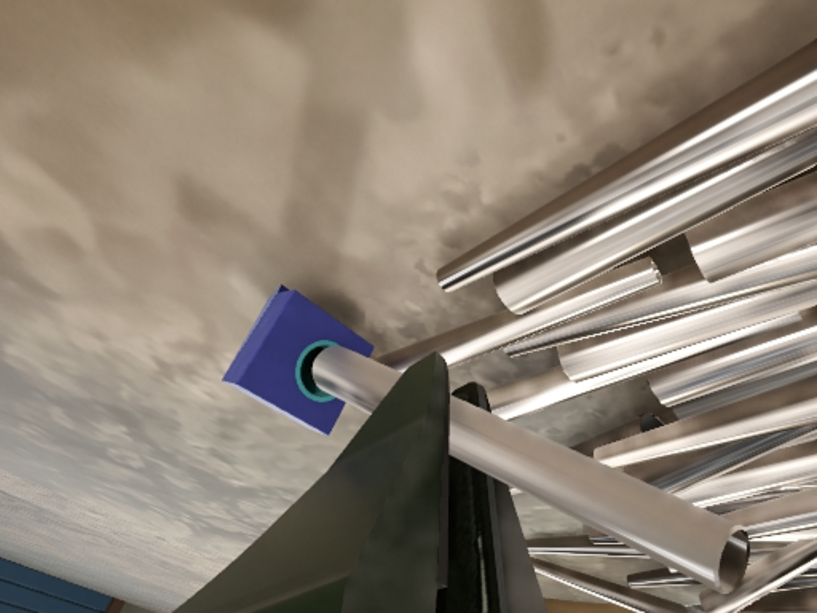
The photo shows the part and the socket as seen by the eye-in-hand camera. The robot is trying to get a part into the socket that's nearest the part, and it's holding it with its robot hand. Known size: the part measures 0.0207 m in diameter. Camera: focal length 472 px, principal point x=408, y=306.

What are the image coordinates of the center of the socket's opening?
x=324, y=370
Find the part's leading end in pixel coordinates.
x=334, y=369
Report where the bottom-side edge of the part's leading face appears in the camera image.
x=330, y=392
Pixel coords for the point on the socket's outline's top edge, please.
x=327, y=345
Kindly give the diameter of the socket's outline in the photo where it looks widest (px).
52
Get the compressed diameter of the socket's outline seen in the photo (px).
46
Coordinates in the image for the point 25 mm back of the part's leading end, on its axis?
x=359, y=380
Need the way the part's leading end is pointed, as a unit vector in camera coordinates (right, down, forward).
[-0.51, -0.07, 0.85]
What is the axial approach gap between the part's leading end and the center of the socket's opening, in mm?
3
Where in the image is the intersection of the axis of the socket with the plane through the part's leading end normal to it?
x=327, y=371
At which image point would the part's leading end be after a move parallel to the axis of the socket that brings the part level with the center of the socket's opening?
x=331, y=368
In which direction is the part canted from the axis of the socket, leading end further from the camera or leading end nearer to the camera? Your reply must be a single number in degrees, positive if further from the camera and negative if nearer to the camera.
+4
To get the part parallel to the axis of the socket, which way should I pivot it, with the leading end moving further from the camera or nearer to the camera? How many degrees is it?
4 degrees nearer
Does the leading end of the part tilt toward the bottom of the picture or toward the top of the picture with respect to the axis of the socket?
up
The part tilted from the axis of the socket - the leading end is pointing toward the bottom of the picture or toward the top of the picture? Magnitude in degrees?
8 degrees up
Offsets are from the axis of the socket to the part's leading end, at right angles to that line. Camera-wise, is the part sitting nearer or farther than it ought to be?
farther
